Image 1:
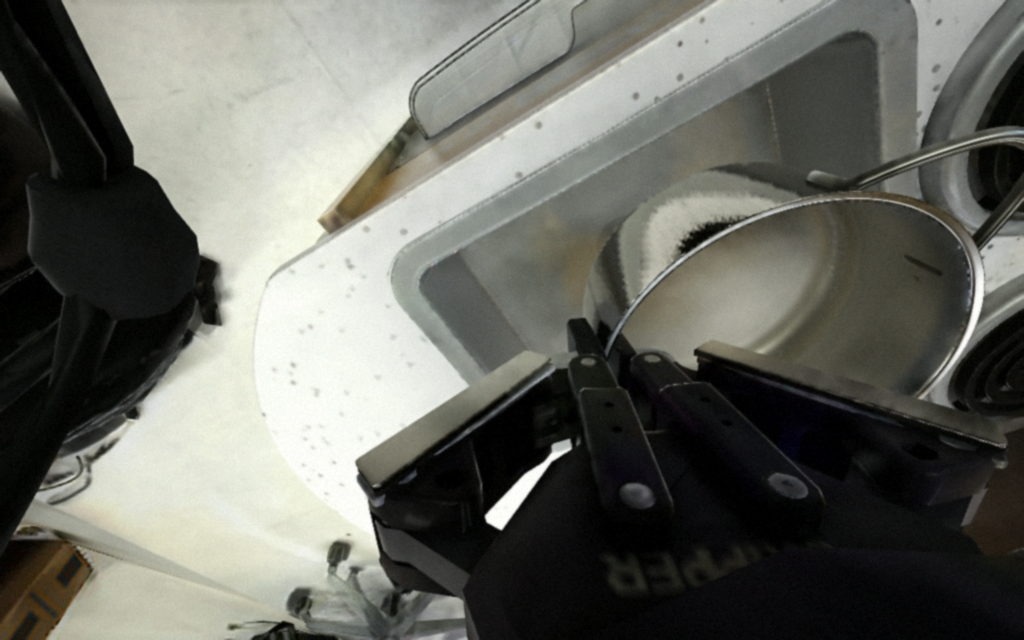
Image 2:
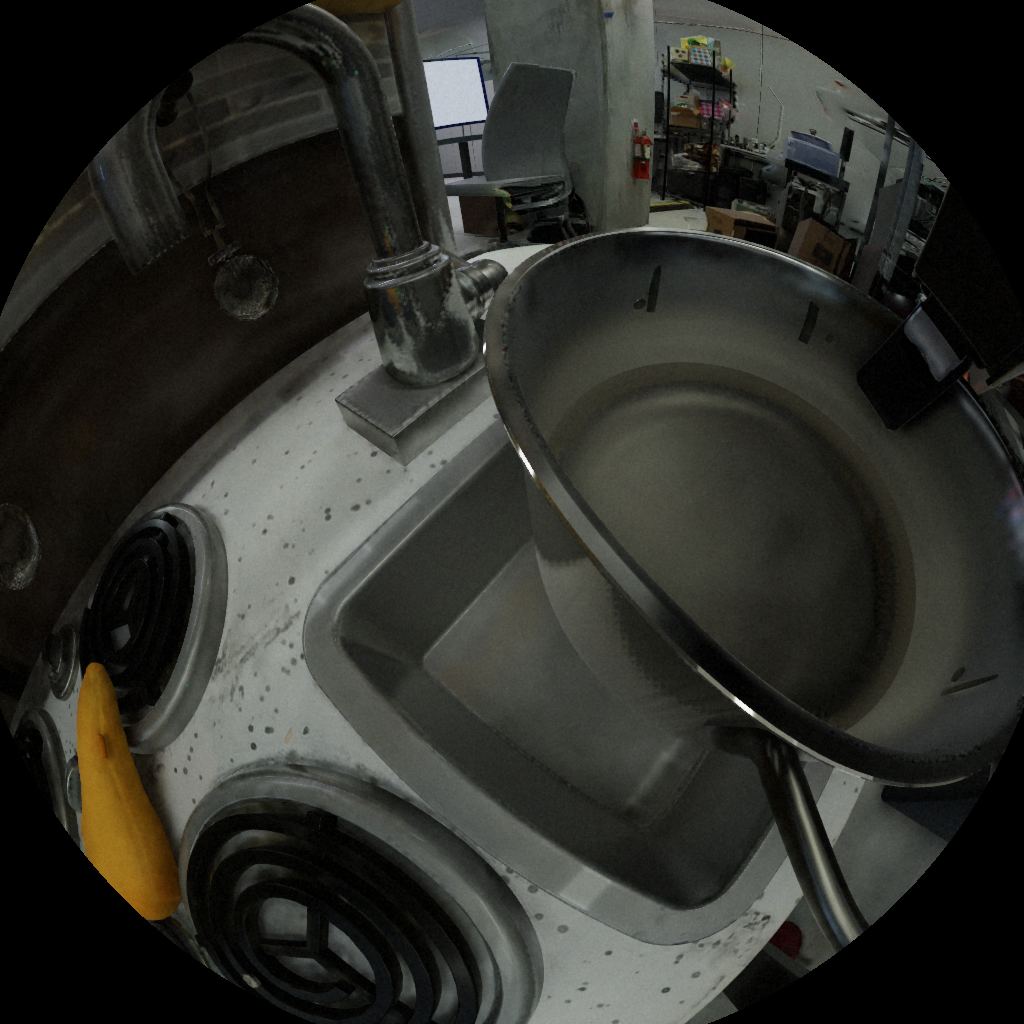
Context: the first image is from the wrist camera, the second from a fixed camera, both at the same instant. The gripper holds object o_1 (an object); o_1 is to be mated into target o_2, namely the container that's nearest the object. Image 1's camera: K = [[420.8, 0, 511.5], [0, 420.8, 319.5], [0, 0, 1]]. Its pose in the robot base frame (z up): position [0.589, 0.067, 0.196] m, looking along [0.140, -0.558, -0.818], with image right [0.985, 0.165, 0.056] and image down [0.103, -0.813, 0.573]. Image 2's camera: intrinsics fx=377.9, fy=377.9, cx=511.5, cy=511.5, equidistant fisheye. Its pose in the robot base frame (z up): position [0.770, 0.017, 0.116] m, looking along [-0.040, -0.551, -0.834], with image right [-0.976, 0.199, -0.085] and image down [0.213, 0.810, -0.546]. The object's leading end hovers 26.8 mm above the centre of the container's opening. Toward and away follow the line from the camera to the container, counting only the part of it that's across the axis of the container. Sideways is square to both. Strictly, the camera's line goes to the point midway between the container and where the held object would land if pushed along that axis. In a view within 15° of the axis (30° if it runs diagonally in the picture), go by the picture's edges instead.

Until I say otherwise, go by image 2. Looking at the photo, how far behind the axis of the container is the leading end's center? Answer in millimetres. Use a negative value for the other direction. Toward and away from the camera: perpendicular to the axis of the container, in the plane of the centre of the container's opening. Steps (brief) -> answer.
Image 2: leading end at (740, 534), container at (692, 521)
Image 1: leading end at (703, 286), container at (661, 294)
Let g be the gap along the axis, d the offset away from image 2's camera, and s the offset to the right in image 2
s ≈ 15.8 mm
In image 2 it looks 4.1 mm out along the axis: 0.61 g + 0.79 d - 0.07 s = 4.1
In image 1 it looks 7.2 mm out along the axis: 0.62 g - 0.19 d - 0.76 s = 7.2
Solving: g = 26.7 mm, d = -14.0 mm
Answer: -14.0
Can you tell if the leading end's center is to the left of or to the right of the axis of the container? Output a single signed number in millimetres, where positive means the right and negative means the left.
15.8
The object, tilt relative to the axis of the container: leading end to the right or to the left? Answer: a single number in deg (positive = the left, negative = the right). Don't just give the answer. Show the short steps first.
Leading end at (740, 534)
50 mm back along its center line: (832, 403)
If it were straight, that would be at (829, 402)
The difference has a component of 3.0 px to the right
At about 4.95 px/mm, that's 3.0 / 4.95 = 0.6 mm
Its back end leans asin(0.6 / 50) = 1° that way, so its leading end points to the left
Answer: 1
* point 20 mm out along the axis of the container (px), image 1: (674, 314)
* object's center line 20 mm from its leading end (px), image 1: (722, 309)
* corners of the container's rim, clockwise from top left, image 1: (406, 279), (876, 16), (886, 307), (544, 445)
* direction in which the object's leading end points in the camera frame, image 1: [-0.04, -0.57, 0.82]
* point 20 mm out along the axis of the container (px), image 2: (709, 488)
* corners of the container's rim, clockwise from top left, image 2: (322, 626), (637, 327), (873, 451), (700, 918)
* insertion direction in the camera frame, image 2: [0.08, 0.55, 0.83]
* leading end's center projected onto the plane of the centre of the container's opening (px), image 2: (708, 573)
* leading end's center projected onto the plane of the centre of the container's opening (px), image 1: (681, 260)
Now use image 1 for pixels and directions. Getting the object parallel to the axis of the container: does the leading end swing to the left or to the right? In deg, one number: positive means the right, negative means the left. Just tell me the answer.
0
